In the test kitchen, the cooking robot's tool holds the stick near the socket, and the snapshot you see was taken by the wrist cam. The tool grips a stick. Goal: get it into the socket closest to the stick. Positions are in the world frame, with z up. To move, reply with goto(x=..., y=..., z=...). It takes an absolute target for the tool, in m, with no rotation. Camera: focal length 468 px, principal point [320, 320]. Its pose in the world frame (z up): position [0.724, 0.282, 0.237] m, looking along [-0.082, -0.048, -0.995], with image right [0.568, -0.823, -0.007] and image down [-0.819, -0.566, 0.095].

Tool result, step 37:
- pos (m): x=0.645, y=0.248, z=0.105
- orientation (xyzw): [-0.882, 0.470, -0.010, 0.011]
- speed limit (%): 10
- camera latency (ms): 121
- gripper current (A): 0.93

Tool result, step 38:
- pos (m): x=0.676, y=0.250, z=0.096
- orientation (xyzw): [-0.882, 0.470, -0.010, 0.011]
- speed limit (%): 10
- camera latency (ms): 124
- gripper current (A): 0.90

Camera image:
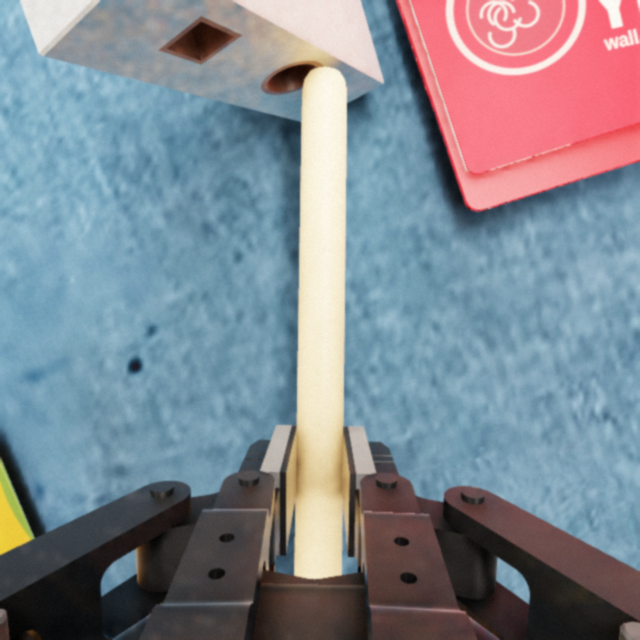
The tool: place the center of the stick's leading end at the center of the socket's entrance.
goto(x=0.669, y=0.257, z=0.095)
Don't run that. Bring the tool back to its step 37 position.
goto(x=0.645, y=0.248, z=0.105)
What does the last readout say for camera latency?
124 ms
